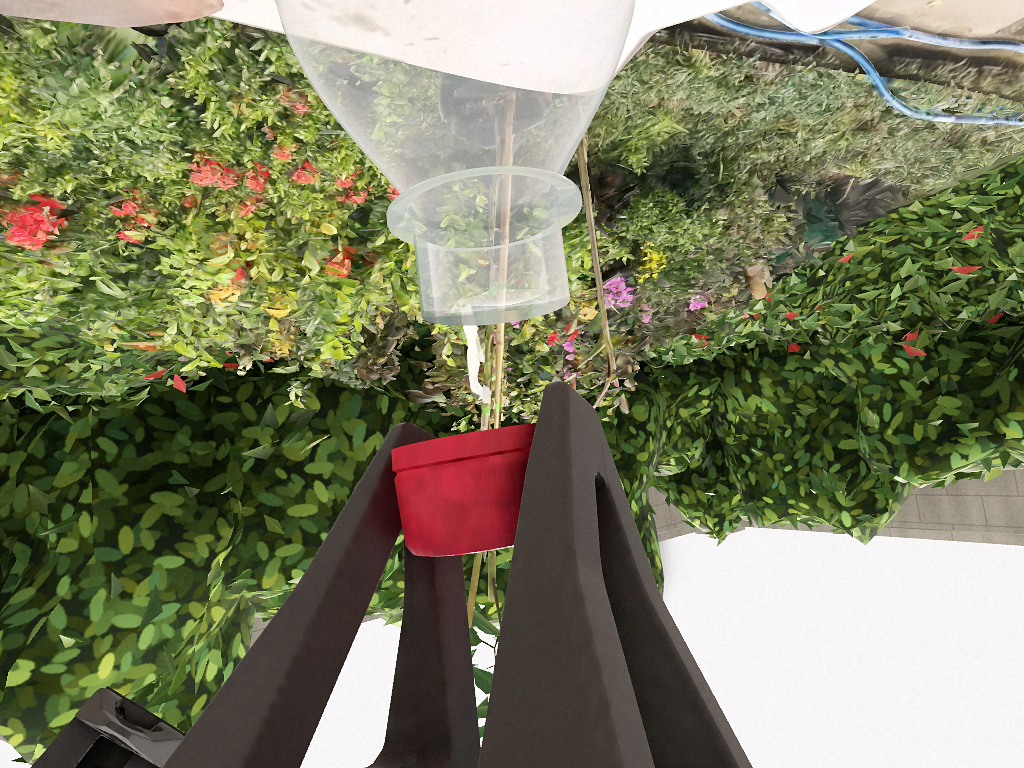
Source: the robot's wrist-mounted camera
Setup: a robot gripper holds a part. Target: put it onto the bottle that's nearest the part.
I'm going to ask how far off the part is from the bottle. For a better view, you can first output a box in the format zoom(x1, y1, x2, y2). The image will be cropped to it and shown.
zoom(280, 240, 660, 620)
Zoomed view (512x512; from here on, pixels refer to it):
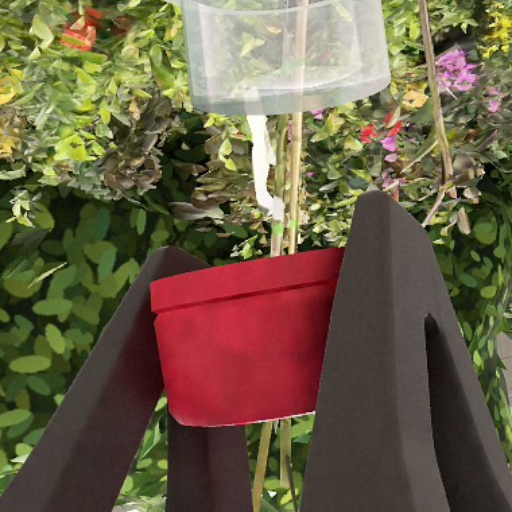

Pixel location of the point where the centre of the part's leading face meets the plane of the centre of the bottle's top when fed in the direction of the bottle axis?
[253, 110]

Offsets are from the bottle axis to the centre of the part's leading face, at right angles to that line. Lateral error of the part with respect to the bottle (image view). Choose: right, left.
Left

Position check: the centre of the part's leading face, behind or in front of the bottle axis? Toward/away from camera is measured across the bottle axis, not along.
Behind

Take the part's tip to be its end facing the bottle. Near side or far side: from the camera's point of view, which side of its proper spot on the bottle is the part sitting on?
Far side

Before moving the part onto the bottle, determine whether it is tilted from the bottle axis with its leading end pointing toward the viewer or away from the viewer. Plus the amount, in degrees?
2° away

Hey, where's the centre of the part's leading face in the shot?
[271, 264]

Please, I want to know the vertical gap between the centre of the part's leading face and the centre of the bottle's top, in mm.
21

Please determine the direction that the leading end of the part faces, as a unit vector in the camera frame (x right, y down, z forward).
[-0.17, -0.98, 0.13]

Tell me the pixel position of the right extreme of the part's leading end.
[389, 244]

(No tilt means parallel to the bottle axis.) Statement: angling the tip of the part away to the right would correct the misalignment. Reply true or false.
true

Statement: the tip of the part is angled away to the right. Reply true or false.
false
